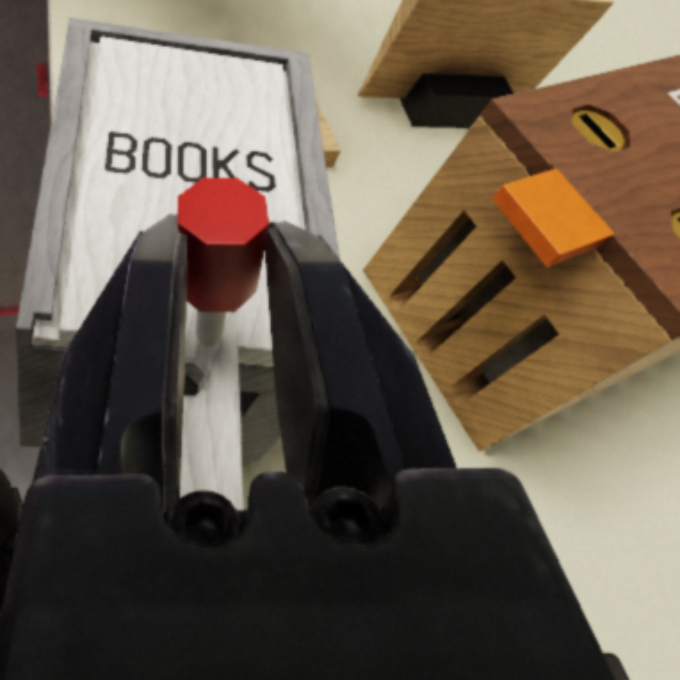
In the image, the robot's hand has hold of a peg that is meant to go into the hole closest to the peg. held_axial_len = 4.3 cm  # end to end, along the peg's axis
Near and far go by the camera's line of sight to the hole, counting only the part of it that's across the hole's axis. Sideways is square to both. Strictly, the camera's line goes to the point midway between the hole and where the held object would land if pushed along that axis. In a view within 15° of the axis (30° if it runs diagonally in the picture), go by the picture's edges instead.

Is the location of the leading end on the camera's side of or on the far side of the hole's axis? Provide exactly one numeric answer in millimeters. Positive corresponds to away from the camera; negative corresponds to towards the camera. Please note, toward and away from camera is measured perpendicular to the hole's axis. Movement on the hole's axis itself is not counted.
7.6
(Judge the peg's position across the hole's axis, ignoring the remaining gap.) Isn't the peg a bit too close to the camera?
No
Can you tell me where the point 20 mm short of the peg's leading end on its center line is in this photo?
[214, 288]
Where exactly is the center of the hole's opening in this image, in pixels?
[188, 377]
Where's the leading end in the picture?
[208, 342]
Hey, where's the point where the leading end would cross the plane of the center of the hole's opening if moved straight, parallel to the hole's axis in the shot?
[205, 348]
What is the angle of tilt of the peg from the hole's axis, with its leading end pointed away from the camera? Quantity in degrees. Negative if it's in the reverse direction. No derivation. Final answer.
-1
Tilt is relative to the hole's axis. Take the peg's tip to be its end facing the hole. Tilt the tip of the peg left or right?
Left
